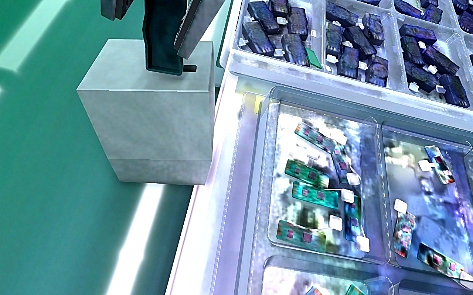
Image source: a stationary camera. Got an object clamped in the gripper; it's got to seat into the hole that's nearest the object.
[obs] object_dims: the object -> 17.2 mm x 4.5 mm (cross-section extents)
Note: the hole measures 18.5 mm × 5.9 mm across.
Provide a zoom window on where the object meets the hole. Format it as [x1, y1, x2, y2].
[90, 0, 230, 140]
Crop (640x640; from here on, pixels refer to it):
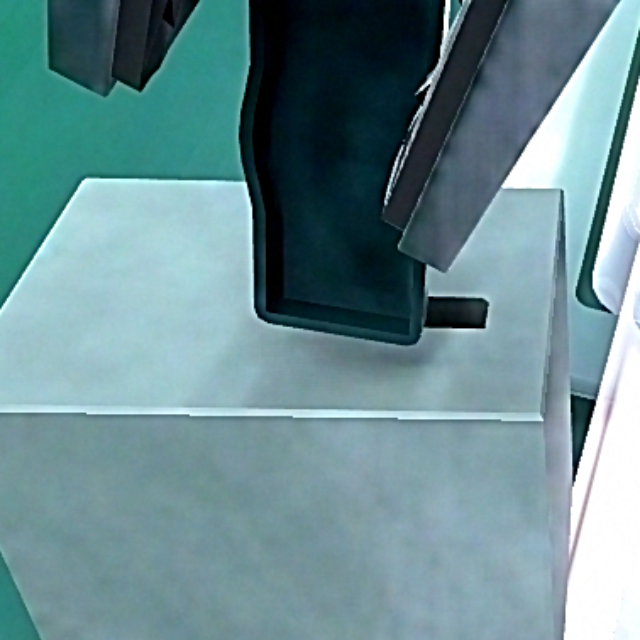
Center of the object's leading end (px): x=342, y=324
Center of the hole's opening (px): x=395, y=311
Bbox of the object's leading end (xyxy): [254, 300, 426, 348]
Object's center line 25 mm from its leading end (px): x=350, y=43
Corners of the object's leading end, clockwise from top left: x=265, y=300, x=426, y=327, x=420, y=348, x=254, y=321
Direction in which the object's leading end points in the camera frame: [-0.19, 0.75, 0.63]
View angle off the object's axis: 64 degrees
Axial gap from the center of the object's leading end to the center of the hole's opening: 3.8 mm
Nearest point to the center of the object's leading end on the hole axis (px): x=390, y=277
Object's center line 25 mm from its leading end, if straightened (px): x=294, y=49
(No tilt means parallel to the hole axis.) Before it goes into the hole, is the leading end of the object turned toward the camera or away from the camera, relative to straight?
toward
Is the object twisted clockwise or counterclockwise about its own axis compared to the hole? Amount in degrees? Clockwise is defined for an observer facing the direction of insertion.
Clockwise, 1 degree
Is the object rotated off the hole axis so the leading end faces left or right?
Left
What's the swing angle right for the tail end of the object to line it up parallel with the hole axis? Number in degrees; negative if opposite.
-10
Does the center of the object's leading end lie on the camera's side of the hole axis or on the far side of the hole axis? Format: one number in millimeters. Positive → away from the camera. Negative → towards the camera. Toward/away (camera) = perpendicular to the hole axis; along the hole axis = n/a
-7.7
